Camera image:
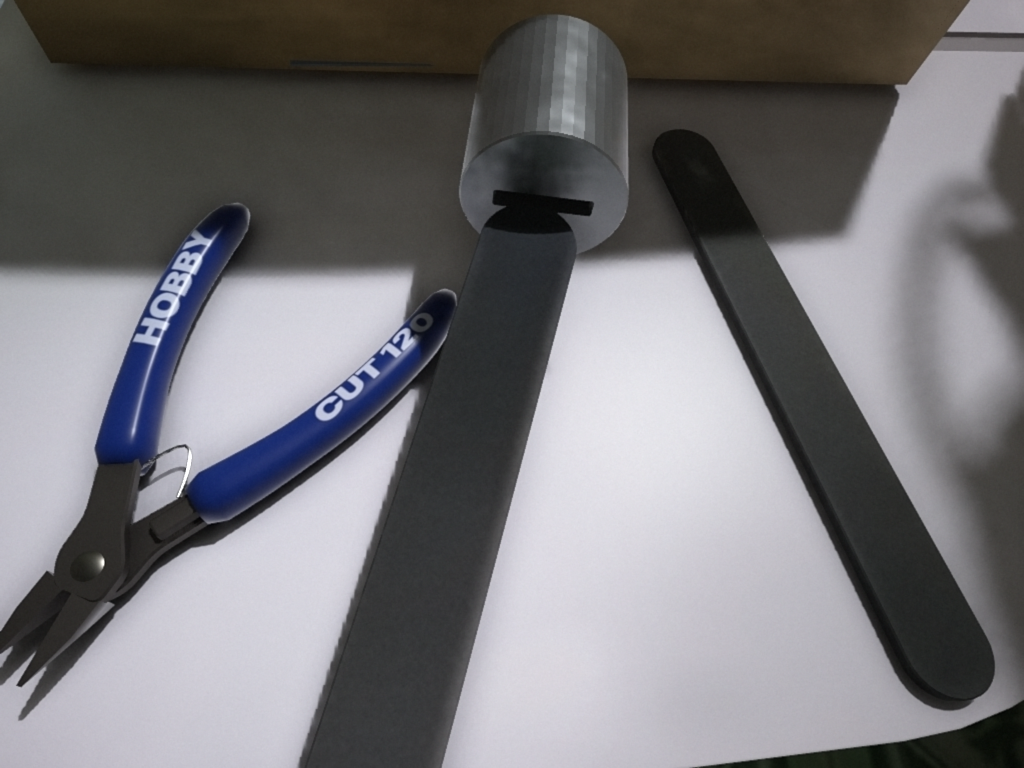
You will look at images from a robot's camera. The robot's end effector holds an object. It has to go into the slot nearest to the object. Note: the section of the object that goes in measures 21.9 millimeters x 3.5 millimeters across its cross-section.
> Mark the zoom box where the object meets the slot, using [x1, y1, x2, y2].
[410, 110, 810, 510]
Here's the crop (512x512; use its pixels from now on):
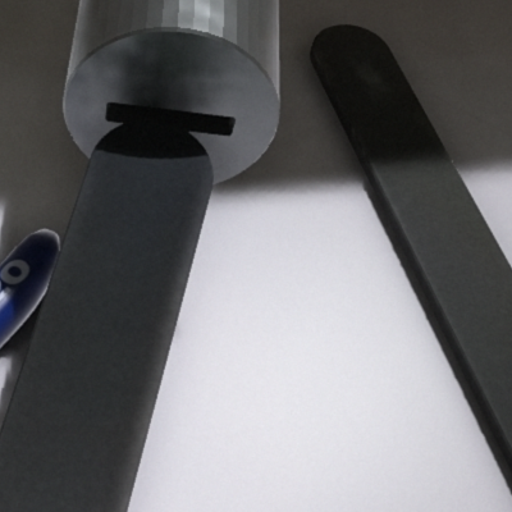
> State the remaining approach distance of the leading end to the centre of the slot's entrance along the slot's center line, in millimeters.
1.3 mm
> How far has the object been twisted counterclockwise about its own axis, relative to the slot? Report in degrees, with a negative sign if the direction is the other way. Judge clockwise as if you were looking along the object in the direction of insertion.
-1
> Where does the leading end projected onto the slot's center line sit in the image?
[169, 124]
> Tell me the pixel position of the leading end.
[165, 126]
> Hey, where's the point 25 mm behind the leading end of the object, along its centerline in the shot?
[129, 246]
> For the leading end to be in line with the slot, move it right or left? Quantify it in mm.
right, 0.7 mm
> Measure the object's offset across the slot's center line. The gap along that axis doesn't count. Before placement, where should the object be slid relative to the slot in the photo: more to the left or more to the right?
It should be slid more to the right.
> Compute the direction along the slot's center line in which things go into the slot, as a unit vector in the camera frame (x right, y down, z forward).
[0.08, -0.87, 0.49]
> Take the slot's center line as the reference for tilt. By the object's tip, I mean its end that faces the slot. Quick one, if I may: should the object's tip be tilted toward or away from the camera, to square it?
Away
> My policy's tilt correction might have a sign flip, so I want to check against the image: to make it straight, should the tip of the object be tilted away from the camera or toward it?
The tip should be tilted away from the camera.
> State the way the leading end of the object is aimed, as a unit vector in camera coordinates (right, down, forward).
[0.26, -0.90, 0.34]
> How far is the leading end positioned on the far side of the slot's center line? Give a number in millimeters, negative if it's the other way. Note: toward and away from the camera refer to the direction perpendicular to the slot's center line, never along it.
0.5
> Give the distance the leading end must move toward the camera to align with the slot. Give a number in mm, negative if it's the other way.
0.5
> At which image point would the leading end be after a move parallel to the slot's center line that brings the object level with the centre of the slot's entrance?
[165, 121]
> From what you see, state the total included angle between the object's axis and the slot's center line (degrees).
13°
